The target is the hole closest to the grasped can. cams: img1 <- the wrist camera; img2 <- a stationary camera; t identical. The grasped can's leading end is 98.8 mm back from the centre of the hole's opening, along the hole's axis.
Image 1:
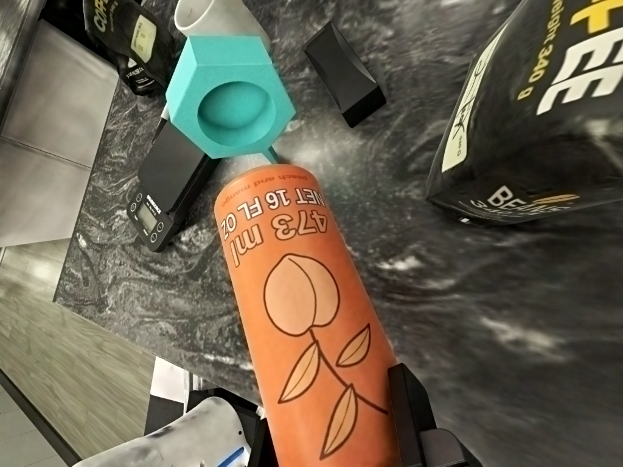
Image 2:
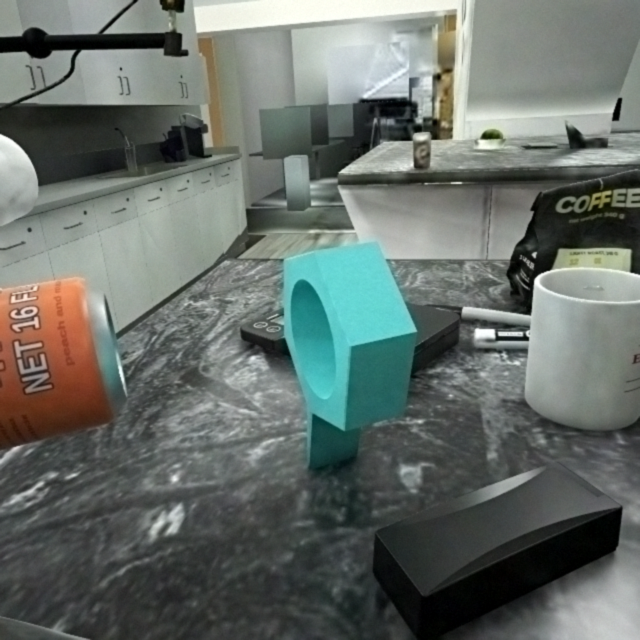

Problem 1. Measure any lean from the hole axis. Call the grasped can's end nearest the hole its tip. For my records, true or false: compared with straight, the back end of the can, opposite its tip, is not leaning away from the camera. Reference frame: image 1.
False
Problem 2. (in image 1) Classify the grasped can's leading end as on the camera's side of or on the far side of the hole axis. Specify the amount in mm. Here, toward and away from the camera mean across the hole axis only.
26.9 mm to the camera's side
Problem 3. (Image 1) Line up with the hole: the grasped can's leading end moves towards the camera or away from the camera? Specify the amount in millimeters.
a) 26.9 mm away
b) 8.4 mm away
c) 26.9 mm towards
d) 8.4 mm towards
a
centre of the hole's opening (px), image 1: (238, 117)
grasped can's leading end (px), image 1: (264, 190)
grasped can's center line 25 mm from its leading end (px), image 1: (276, 223)
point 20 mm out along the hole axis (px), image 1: (244, 133)
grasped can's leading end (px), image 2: (116, 345)
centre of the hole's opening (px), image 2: (311, 339)
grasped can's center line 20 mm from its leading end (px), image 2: (68, 355)
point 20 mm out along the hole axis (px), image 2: (276, 346)
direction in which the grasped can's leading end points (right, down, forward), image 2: [0.93, -0.20, 0.32]
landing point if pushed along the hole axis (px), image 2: (318, 307)
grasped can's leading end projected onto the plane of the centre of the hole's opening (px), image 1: (229, 90)
